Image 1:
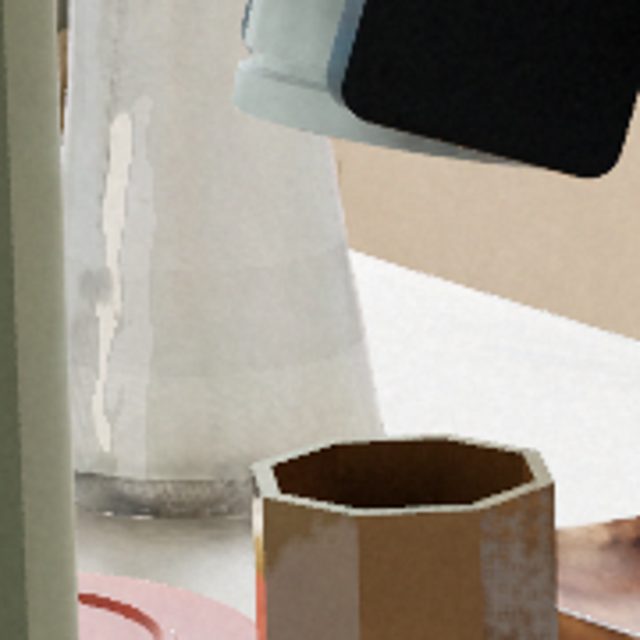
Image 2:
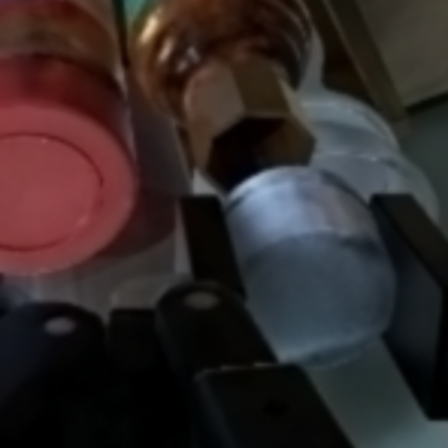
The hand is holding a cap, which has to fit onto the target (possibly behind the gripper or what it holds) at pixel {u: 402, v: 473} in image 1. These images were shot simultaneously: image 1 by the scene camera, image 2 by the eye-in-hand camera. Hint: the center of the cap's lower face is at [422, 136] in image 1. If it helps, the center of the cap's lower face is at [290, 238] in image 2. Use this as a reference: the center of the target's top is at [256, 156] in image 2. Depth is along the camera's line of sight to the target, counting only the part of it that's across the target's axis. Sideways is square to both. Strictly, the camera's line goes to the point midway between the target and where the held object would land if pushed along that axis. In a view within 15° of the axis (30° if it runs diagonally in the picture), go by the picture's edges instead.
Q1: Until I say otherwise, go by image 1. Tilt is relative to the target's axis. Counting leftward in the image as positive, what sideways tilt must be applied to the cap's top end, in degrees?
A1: 10°

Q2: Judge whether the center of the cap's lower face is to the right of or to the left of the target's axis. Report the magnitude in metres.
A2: Right, 0.002 m

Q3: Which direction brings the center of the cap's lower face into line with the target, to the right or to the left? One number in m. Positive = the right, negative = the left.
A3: -0.002

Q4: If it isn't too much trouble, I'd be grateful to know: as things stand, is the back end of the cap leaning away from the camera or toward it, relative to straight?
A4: Away

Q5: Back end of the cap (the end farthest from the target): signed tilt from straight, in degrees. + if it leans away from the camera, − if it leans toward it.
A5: 7°
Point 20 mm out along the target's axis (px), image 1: [397, 220]
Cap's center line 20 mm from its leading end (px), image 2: [312, 304]
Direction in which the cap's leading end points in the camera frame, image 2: [0.01, -0.43, 0.90]
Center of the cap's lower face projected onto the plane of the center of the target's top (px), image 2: [259, 148]
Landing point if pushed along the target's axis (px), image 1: [429, 472]

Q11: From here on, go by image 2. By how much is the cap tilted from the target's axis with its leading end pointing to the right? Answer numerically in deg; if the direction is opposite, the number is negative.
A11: 0
